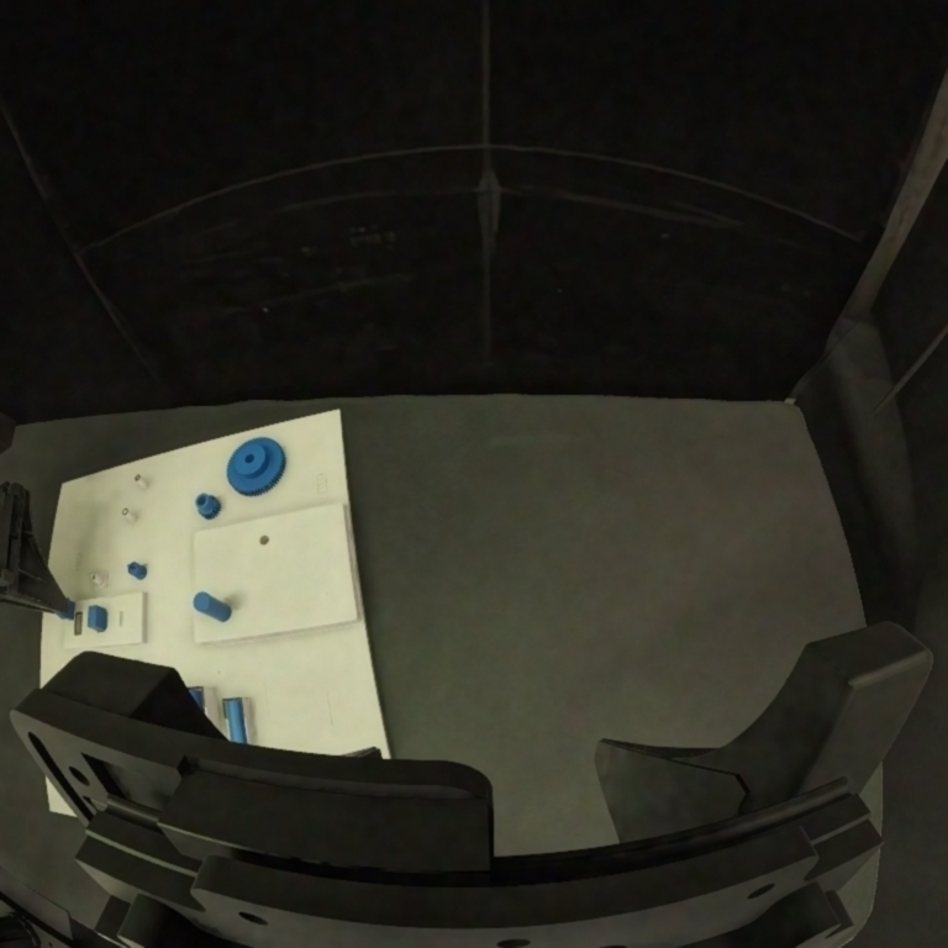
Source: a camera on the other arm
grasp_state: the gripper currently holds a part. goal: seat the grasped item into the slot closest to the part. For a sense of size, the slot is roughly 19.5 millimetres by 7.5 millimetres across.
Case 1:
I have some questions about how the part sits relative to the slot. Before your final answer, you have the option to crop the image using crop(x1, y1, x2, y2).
crop(10, 550, 140, 680)
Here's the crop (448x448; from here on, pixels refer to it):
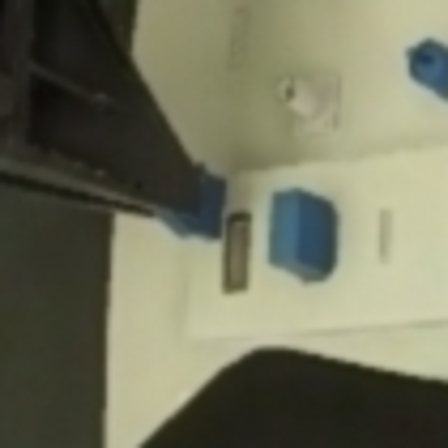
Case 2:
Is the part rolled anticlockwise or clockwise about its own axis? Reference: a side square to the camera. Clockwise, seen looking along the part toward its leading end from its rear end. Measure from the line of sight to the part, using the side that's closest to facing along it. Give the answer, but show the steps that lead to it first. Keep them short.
Across its leading end, its midline runs from (215, 241) to (221, 181)
Square to the camera, that would run from (210, 241) to (225, 181)
So it's rolled about 16° anticlockwise
Answer: Anticlockwise
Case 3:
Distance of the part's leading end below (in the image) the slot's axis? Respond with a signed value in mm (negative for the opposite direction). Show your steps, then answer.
Leading end at (218, 211), slot at (236, 252)
Gap along the axis ≈ 9.5 mm
Pushed straight in, it lands at (239, 220)
Its miss has a component of 31.0 px toward the top of the picture
Scale that way ≈ 3.29 px/mm
Offset = 31.0 / 3.29 = 9.4 mm
Answer: -9.4
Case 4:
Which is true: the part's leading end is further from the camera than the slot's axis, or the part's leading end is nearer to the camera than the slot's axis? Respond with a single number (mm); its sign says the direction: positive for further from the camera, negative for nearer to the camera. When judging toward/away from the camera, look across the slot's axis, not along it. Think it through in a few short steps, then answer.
Leading end at (218, 211), slot at (236, 252)
Gap along the axis ≈ 9.5 mm
Pushed straight in, it lands at (239, 220)
Its miss has a component of 5.5 px further from the camera
Scale that way ≈ 2.11 px/mm
Offset = 5.5 / 2.11 = 2.6 mm
Answer: 2.6
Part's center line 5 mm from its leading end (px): (205, 206)
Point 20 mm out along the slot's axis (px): (191, 234)
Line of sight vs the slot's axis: 48°
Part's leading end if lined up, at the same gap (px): (215, 243)
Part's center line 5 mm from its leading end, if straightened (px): (206, 206)
